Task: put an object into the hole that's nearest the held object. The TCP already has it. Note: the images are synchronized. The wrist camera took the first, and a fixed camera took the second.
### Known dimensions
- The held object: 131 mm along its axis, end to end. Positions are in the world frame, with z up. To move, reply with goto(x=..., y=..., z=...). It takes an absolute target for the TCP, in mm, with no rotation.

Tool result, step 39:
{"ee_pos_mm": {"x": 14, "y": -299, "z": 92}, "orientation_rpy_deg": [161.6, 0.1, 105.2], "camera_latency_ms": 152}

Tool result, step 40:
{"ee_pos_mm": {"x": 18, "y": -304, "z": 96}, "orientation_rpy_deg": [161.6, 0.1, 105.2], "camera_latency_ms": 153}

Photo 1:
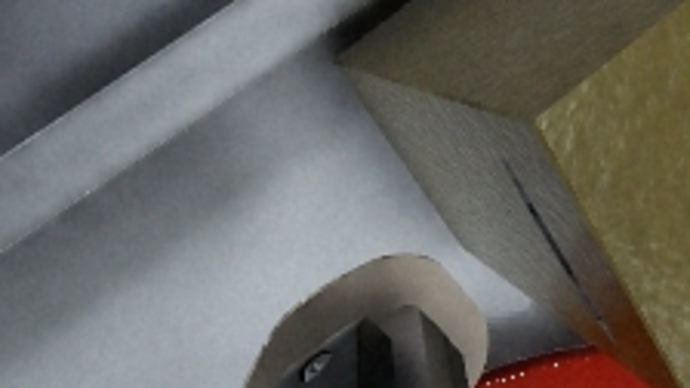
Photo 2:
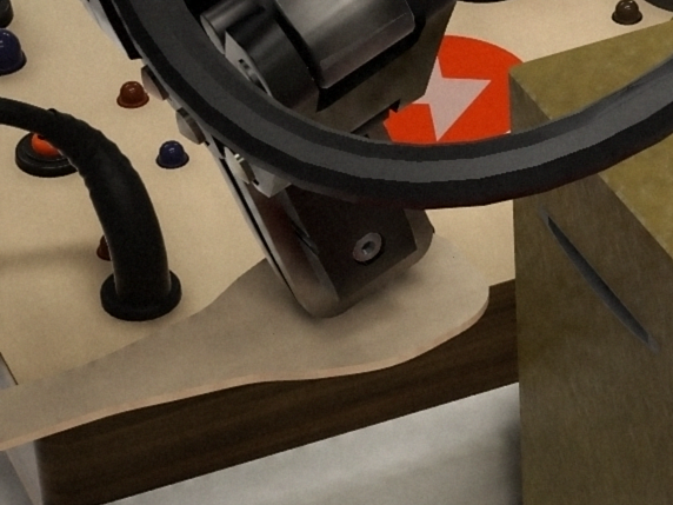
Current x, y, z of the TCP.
{"x": 18, "y": -304, "z": 96}
